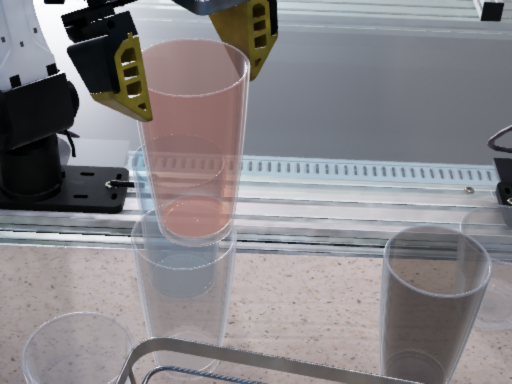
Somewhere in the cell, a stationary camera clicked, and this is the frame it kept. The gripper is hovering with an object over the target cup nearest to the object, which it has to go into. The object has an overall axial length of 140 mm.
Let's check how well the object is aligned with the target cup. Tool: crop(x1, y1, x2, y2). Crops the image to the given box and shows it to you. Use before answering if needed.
crop(40, 70, 320, 350)
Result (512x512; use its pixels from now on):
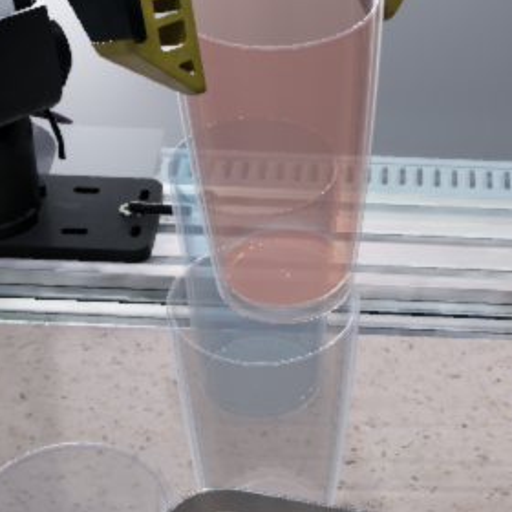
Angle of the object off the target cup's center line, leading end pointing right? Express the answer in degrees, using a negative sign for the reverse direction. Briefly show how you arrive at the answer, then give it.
Leading end at (285, 280)
50 mm back along its center line: (281, 185)
If it were straight, that would be at (284, 186)
The difference has a component of 2.4 px left
At about 2.45 px/mm, that's 2.4 / 2.45 = 1.0 mm
Its top leans asin(1.0 / 50) = 1° that way, so its leading end points right
Answer: 1
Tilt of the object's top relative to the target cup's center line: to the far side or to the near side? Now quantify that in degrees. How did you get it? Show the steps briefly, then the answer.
Leading end at (285, 280)
50 mm back along its center line: (281, 185)
If it were straight, that would be at (284, 186)
The difference has a component of 0.4 px to the far side
At about 1.44 px/mm, that's 0.4 / 1.44 = 0.3 mm
Its top leans asin(0.3 / 50) = 0° that way
Answer: 0°
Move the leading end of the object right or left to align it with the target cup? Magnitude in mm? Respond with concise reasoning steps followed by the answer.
Leading end at (285, 280), target cup at (263, 300)
Gap along the axis ≈ 8.6 mm
Pushed straight in, it lands at (285, 295)
Its miss has a component of 22.1 px right
Scale that way ≈ 2.33 px/mm
Offset = 22.1 / 2.33 = 9.5 mm
Answer: 9.5 mm left
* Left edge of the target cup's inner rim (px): (171, 302)
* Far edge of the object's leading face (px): (284, 238)
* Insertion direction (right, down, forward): [-0.03, 0.79, 0.61]
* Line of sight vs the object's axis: 51°
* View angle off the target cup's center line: 50°
